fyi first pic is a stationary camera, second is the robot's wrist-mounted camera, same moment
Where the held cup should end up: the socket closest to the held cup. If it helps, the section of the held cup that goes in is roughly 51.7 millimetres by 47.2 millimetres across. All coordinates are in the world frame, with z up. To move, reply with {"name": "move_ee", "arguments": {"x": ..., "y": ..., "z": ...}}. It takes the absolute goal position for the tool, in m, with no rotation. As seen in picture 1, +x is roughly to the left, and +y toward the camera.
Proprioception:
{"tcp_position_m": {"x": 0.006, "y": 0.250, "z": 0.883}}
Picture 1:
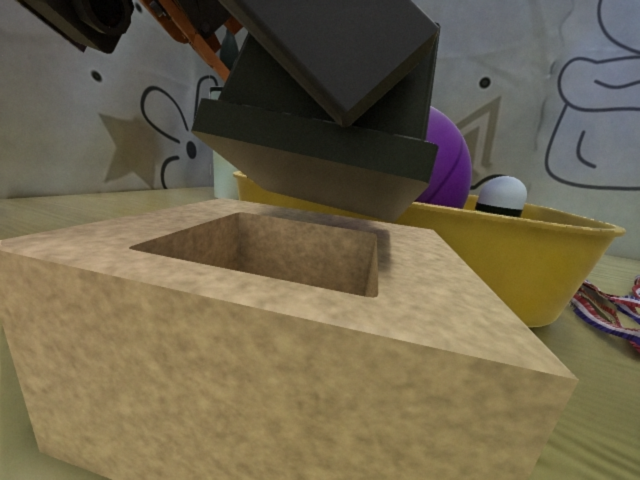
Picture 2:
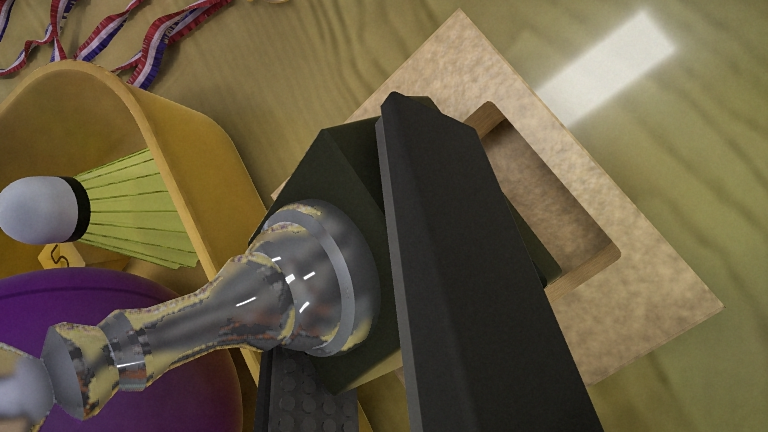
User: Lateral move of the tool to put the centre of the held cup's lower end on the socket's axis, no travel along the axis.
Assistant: {"name": "move_ee", "arguments": {"x": 0.015, "y": 0.256, "z": 0.883}}
